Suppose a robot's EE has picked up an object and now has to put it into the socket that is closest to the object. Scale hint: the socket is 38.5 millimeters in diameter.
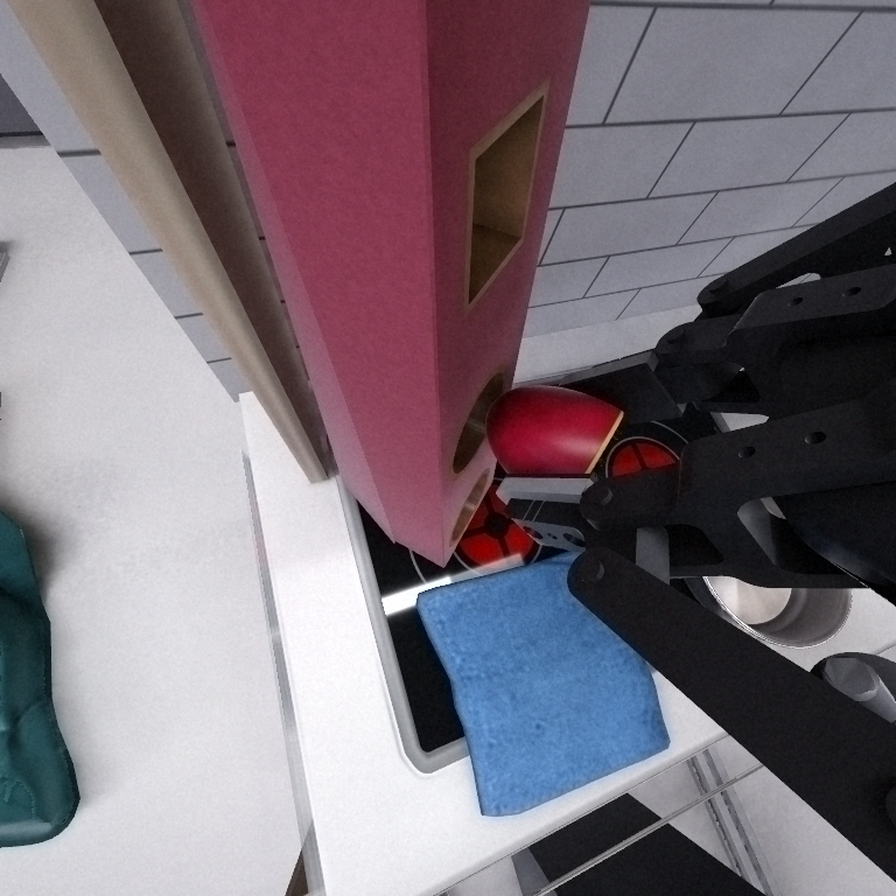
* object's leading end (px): x=490, y=408
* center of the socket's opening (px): x=479, y=424
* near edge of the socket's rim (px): x=466, y=420
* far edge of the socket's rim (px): x=488, y=427
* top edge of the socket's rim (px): x=502, y=373
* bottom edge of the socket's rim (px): x=457, y=473
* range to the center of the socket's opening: 14.5 cm
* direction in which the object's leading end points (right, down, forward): [-0.82, -0.50, 0.28]

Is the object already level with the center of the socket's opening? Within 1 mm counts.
yes
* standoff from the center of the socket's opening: 0.6 mm
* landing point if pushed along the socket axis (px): x=488, y=407

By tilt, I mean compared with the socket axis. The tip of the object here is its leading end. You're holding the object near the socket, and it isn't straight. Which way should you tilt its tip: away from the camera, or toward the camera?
toward

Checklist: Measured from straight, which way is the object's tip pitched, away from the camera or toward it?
The tip is pitched 2° away from the camera.

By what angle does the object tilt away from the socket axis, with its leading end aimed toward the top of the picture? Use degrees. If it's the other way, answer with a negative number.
5

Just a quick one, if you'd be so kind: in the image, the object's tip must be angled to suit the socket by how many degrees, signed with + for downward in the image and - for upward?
+5°

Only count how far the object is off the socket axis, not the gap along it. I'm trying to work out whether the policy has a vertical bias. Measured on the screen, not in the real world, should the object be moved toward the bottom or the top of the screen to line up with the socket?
Bottom

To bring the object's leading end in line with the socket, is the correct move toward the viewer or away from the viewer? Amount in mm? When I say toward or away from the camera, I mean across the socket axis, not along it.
3.2 mm toward
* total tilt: 6°
